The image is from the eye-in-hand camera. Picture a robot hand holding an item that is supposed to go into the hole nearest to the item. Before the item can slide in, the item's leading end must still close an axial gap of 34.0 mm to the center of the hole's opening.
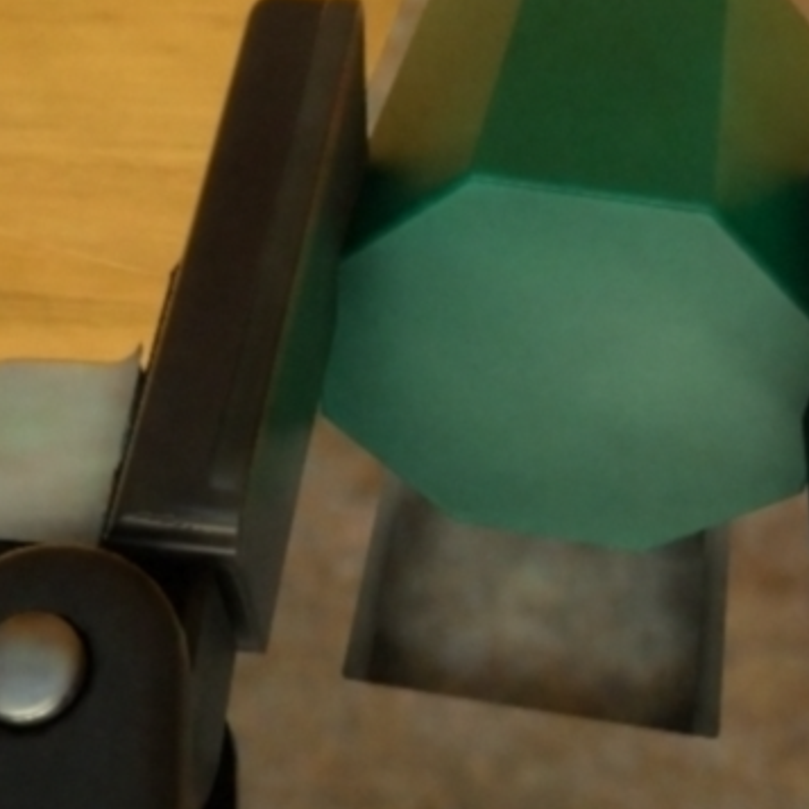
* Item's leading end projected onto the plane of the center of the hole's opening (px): [557, 493]
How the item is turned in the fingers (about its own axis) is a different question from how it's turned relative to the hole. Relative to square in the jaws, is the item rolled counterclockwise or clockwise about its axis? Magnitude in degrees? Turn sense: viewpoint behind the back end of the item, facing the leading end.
Clockwise, 6.5°
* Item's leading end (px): [575, 369]
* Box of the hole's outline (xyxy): [340, 335, 739, 739]
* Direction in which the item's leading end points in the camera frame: [-0.05, 0.77, 0.64]
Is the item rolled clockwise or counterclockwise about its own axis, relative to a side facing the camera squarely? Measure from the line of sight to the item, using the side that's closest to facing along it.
Clockwise
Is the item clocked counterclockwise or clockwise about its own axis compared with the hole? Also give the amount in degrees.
Clockwise, 1.4°
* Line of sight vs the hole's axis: 18.6°
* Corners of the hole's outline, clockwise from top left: [413, 335], [739, 382], [719, 739], [340, 678]
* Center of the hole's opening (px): [553, 520]
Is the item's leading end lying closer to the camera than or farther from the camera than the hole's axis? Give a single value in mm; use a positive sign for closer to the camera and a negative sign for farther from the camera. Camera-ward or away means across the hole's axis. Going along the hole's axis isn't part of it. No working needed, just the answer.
-3.2
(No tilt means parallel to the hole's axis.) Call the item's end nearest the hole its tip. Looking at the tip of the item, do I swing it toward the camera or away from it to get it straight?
Away
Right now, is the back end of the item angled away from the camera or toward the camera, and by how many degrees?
Away from the camera, 17.2 degrees
